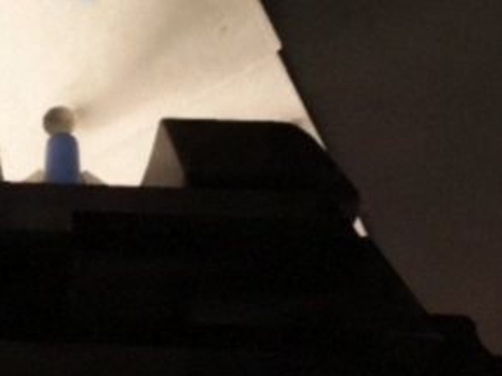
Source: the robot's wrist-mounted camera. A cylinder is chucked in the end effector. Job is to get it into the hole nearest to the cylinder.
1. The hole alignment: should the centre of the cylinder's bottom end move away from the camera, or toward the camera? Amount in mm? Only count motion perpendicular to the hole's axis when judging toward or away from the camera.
toward, 4.9 mm
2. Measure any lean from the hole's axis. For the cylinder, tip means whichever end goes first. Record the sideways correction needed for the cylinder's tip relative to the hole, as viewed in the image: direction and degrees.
Left, 4.4°
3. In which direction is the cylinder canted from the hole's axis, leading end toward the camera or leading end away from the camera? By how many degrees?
away, 0.6°
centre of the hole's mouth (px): [59, 122]
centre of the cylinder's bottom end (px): [62, 147]
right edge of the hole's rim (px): [76, 119]
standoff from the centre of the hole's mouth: 14.3 mm
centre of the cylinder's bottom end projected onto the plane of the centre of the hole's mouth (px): [59, 131]
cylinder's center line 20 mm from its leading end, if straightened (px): [65, 175]
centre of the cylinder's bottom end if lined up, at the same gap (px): [61, 137]
